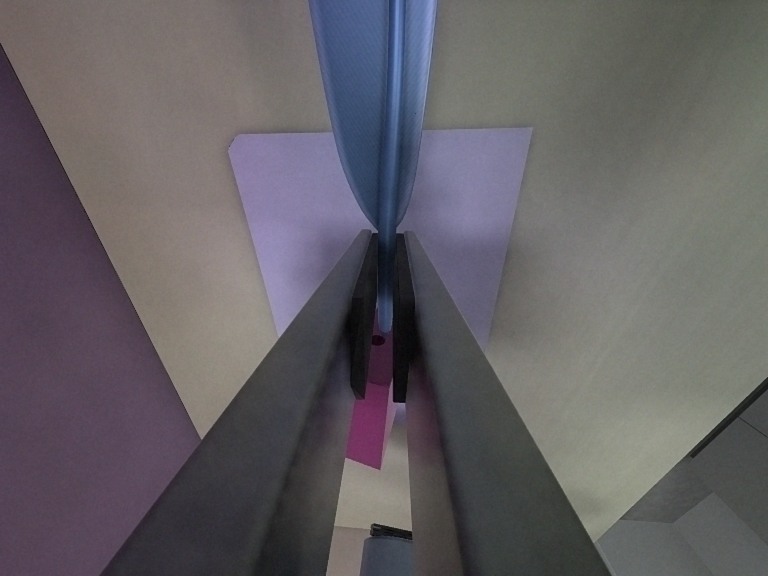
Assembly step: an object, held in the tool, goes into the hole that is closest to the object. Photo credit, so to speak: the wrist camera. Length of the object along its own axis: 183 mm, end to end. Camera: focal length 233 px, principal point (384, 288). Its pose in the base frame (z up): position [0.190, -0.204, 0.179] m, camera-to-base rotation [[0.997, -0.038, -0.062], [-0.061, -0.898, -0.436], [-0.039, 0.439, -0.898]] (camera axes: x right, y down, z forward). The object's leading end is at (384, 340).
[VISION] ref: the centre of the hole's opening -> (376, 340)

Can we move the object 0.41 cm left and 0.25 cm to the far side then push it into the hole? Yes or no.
No. Tilt the object's tail end 4° right and 12° to the far side, pivoting on its leading end. Then make that move, and slide it straight in.
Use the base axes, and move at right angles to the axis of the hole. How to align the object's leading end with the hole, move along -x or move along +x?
-x
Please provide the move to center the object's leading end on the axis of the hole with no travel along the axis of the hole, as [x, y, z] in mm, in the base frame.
[-4.0, 0.5, -2.5]
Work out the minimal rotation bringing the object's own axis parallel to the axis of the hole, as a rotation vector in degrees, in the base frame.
[-12, 2, -4]
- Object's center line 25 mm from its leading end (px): (384, 303)
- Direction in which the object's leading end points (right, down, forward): [0.00, 0.79, 0.61]
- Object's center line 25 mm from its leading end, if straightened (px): (388, 297)
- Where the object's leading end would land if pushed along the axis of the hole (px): (384, 343)
